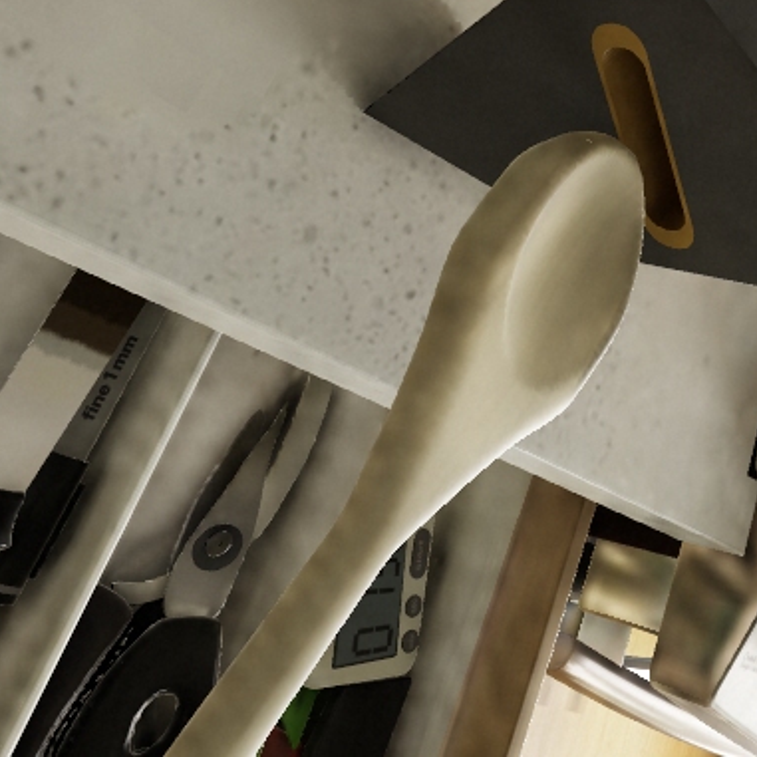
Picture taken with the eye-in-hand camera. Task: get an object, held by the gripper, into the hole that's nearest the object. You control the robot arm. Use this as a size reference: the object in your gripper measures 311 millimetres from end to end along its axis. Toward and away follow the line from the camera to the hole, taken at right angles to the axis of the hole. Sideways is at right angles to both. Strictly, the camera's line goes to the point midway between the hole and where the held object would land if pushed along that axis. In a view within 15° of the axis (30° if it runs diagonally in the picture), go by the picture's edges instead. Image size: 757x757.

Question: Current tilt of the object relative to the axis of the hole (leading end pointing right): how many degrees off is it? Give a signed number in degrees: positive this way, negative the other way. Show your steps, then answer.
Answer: Leading end at [630, 161]
50 mm back along its center line: [529, 308]
If it were straight, that would be at [509, 292]
The difference has a component of 24.7 px right
At about 4.69 px/mm, that's 24.7 / 4.69 = 5.3 mm
Its rear end leans asin(5.3 / 50) = 6° that way, so its leading end points left
Answer: -6

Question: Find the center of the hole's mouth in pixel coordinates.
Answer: [644, 144]

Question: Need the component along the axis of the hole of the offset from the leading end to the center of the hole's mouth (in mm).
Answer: 7.8 mm

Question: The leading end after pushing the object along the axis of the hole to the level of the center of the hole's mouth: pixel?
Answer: [645, 144]
